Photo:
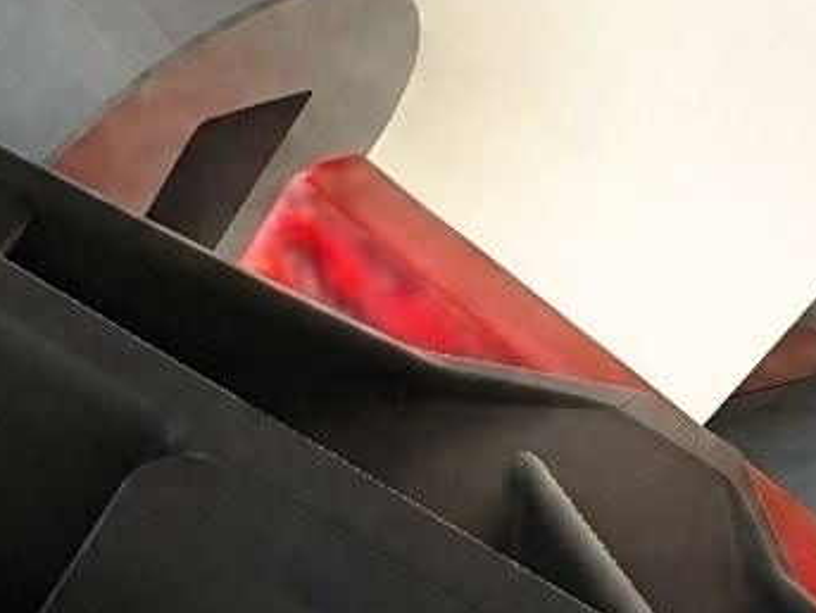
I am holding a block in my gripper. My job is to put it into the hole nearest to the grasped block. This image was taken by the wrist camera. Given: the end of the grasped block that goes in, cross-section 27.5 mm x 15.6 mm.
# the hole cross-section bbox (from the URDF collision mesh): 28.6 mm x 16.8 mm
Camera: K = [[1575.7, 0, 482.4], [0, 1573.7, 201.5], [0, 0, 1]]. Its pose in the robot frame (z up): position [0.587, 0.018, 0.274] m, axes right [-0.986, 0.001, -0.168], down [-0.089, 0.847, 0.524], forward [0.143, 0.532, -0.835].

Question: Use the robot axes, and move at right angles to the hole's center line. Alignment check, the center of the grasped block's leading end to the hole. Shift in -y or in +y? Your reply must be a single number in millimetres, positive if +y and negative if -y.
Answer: -1.7
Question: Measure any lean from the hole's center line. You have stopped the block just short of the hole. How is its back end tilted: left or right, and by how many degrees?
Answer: Right, 8°
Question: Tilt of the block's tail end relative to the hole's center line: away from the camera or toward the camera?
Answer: Away
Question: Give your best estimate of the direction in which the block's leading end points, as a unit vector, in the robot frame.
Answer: [0.84, -0.43, -0.33]
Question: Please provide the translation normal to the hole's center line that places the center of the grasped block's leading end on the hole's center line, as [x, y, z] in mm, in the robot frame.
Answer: [0.1, -1.7, 1.9]
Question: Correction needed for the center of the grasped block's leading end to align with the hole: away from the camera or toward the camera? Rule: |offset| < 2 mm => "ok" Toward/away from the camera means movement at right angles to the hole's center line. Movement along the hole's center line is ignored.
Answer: Toward
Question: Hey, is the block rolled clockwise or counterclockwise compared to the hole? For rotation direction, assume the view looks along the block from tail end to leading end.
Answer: Clockwise
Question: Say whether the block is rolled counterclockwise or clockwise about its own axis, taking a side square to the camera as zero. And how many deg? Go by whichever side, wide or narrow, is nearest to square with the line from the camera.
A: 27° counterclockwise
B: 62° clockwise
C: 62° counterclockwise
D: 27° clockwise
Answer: A
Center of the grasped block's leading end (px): (256, 262)
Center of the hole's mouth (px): (199, 203)
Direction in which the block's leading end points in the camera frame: [-0.77, -0.61, 0.17]
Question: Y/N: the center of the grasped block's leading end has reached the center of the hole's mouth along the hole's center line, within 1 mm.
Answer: No
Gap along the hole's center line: 7.8 mm
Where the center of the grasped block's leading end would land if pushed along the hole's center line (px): (208, 208)
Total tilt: 9°
